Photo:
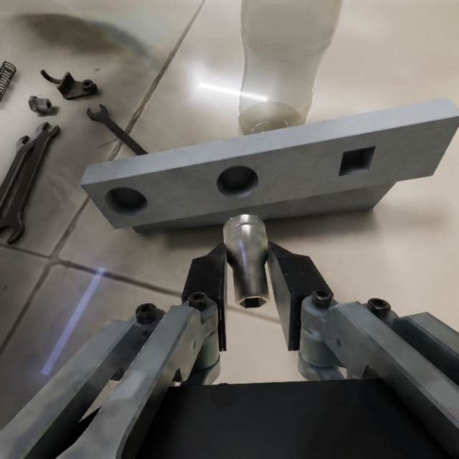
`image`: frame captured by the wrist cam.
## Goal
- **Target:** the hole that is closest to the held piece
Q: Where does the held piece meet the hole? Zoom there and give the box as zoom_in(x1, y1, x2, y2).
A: zoom_in(120, 120, 360, 360)
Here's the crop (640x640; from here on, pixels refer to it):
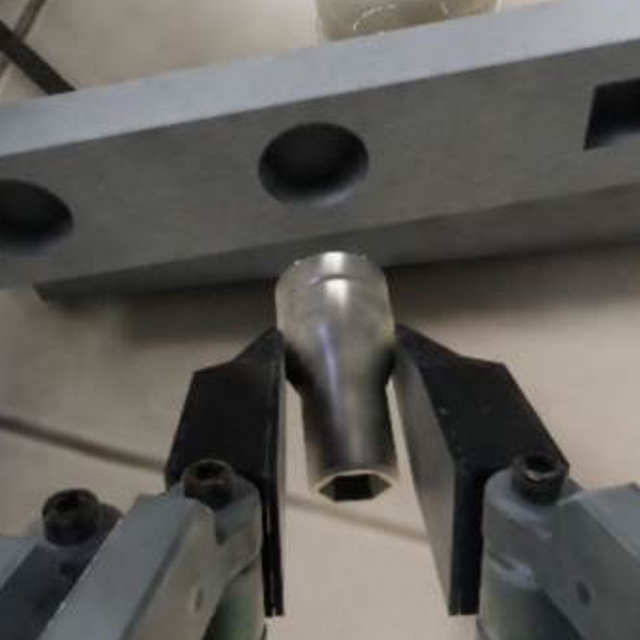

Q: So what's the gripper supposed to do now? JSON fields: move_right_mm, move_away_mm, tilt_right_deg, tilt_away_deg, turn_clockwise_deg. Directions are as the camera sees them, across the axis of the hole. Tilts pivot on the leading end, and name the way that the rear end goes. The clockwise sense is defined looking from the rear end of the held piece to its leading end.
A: {"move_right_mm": 0.0, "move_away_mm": -3.5, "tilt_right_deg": 1, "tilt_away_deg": -2, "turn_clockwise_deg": 0}
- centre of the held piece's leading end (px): [329, 280]
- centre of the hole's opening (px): [313, 168]
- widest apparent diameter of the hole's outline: 112 px
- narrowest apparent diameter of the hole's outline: 85 px
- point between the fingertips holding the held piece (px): [336, 337]
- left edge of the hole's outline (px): [258, 176]
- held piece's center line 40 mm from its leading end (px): [353, 476]
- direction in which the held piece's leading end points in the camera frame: [-0.06, -0.79, 0.61]
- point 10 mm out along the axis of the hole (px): [318, 200]
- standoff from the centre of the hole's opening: 29.1 mm
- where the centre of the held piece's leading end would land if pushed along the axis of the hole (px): [315, 180]
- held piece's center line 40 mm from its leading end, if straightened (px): [356, 472]
